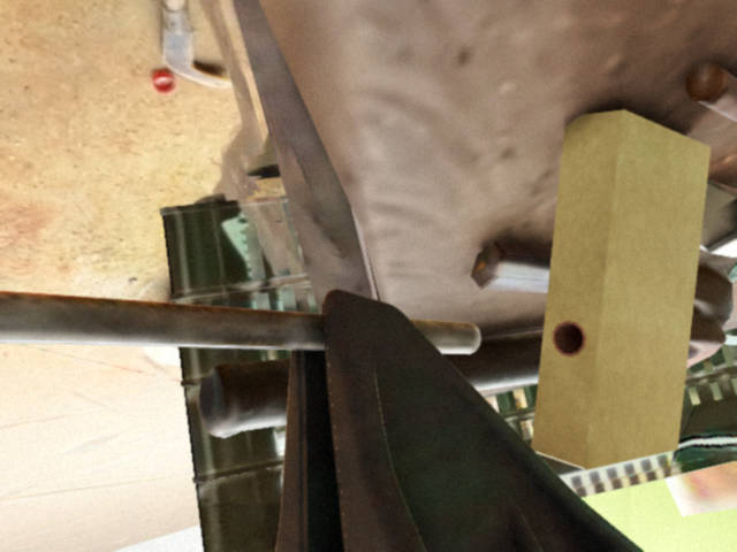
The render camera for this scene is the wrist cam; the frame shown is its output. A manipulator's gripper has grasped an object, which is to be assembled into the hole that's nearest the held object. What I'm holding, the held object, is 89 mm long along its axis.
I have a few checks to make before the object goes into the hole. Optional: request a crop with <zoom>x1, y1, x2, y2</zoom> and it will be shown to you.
<zoom>390, 210, 650, 470</zoom>
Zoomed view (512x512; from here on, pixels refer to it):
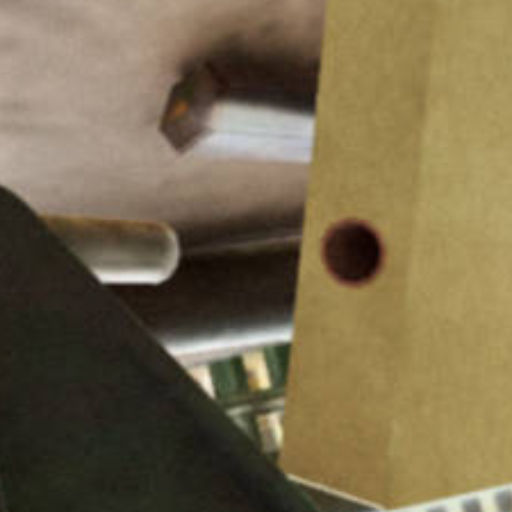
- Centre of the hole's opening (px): (352, 251)
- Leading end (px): (154, 252)
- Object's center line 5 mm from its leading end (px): (114, 250)
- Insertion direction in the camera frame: [0.77, 0.06, 0.64]
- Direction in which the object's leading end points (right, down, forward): [0.78, 0.09, 0.62]
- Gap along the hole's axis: 32.8 mm
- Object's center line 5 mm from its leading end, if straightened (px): (114, 251)
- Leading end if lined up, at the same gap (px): (138, 250)
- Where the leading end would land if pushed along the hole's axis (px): (367, 253)
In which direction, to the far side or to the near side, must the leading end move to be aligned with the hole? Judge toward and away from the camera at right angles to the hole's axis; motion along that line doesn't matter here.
Far side
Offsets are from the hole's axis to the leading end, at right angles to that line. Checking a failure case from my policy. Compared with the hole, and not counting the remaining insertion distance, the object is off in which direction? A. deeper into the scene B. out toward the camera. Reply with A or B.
B
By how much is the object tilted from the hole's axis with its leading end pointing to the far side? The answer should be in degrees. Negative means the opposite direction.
-1
